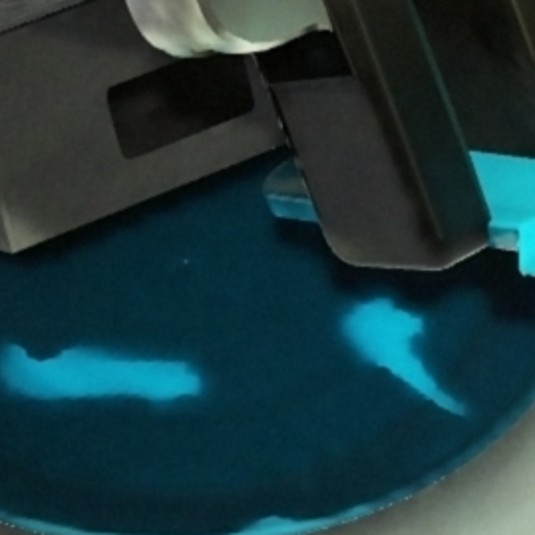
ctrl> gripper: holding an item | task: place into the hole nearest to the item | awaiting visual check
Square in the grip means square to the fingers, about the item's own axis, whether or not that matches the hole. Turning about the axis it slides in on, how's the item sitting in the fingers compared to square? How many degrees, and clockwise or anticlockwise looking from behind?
6 degrees anticlockwise

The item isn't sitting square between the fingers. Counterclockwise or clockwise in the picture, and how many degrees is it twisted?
Counterclockwise, 6°

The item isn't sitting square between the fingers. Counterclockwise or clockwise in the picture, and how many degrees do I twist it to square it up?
Clockwise, 6°

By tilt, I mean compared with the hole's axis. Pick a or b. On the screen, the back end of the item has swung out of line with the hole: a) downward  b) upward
b

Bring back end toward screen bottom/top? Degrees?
Toward screen bottom, 2°

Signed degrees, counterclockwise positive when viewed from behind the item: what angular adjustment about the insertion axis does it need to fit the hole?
-11

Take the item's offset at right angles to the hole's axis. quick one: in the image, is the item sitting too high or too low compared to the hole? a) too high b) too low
b

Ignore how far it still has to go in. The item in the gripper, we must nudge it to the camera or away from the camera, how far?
Away from the camera, 0.7 mm.

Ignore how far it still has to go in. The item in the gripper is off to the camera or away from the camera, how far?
To the camera, 0.7 mm.

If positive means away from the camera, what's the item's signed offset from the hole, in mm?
-0.7 mm
